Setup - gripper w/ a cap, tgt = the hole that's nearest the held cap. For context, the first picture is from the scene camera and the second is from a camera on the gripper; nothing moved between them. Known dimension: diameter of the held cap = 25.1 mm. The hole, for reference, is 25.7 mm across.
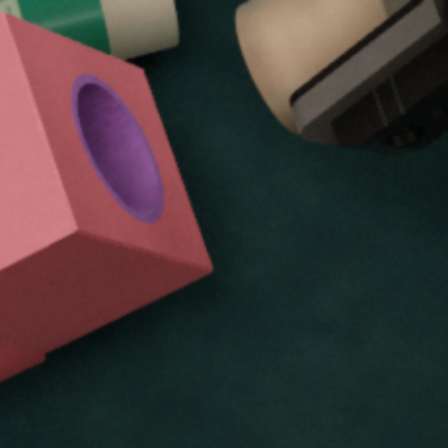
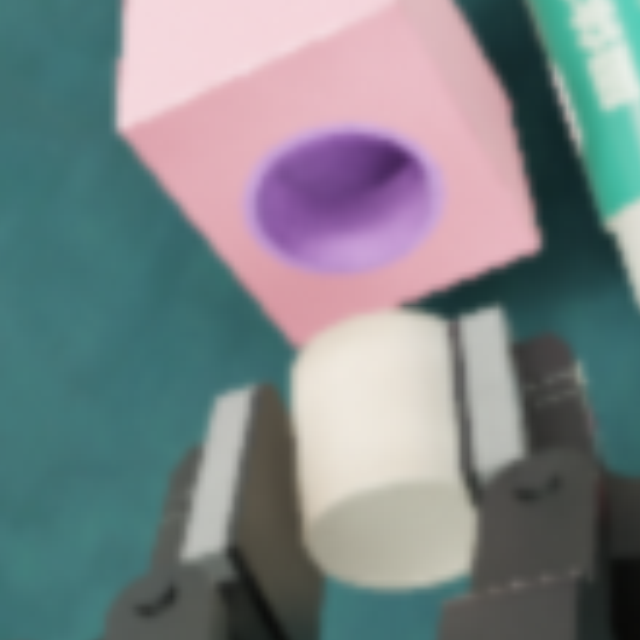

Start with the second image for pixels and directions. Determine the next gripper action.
Tilt the cap's tail end 2 degrees toward the viewer, pivoting on its leading end. Move the cap 3.1 mm to the left and 3.6 mm toward the viewer. Then push it straight in.
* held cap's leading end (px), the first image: x=271, y=70
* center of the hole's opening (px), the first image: x=118, y=148
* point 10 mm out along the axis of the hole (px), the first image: x=165, y=124
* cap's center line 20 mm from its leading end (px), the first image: x=372, y=21
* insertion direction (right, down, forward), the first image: [-0.81, 0.40, 0.42]
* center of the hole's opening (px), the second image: x=344, y=202
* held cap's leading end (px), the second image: x=386, y=373
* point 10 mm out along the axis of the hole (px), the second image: x=349, y=250
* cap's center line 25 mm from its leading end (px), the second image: x=407, y=531
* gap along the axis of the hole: 30.4 mm
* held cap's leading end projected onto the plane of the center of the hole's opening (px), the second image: x=367, y=218
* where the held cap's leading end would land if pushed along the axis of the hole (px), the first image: x=127, y=144
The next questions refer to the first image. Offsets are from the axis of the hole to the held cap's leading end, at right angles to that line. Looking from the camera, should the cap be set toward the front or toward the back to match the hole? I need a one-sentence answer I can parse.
It should be set toward the front.
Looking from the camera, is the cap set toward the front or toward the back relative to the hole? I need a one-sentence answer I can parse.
It is set toward the back.
